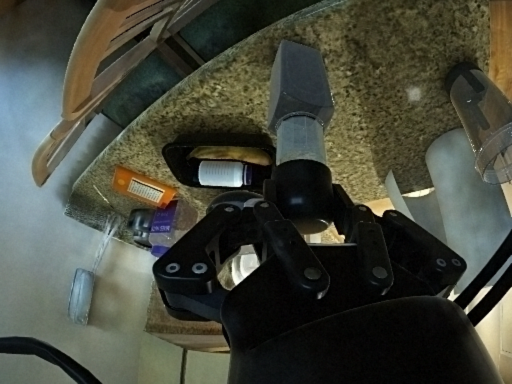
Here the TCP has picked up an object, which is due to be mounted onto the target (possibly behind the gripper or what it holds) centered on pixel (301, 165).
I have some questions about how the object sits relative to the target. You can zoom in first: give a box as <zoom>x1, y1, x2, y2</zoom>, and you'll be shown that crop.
<zoom>220, 130, 360, 270</zoom>
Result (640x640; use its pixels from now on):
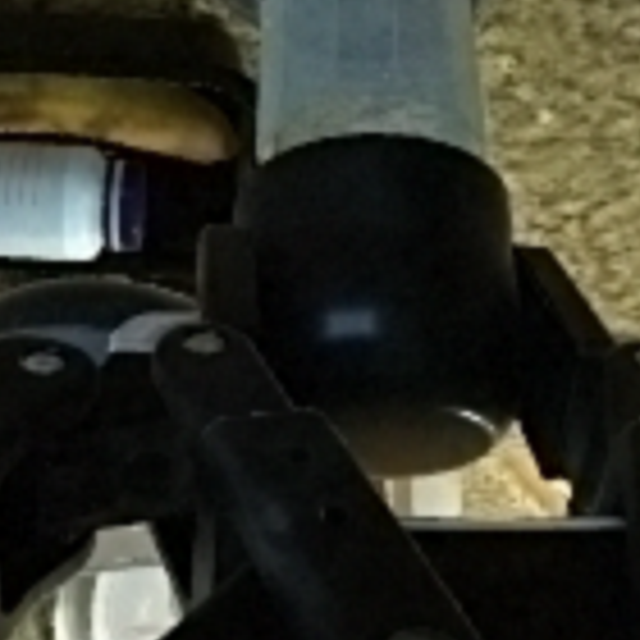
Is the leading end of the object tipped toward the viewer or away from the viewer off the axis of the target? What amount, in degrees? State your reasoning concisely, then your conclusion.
Leading end at [373, 211]
30 mm back along its center line: [373, 378]
If it were straight, that would be at [374, 375]
The difference has a component of 3.9 px away from the viewer
At about 2.68 px/mm, that's 3.9 / 2.68 = 1.5 mm
Its rear end leans asin(1.5 / 30) = 3° that way, so its leading end points toward the viewer
=> toward, 3°
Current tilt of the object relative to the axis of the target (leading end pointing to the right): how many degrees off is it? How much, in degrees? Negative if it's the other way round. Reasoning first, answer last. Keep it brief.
Leading end at [373, 211]
30 mm back along its center line: [373, 378]
If it were straight, that would be at [374, 375]
The difference has a component of 1.0 px to the left
At about 6.44 px/mm, that's 1.0 / 6.44 = 0.2 mm
Its rear end leans asin(0.2 / 30) = 0° that way
=> 0
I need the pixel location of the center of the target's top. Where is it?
[372, 163]
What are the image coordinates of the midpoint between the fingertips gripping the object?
[371, 286]
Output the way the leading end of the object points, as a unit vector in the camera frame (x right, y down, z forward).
[0.08, -0.89, 0.44]
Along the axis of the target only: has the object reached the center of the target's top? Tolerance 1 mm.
no
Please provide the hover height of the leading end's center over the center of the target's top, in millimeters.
10.1 mm
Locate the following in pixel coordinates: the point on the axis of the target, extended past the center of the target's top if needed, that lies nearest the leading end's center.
[373, 212]
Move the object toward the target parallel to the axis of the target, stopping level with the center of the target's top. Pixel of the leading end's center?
[371, 162]
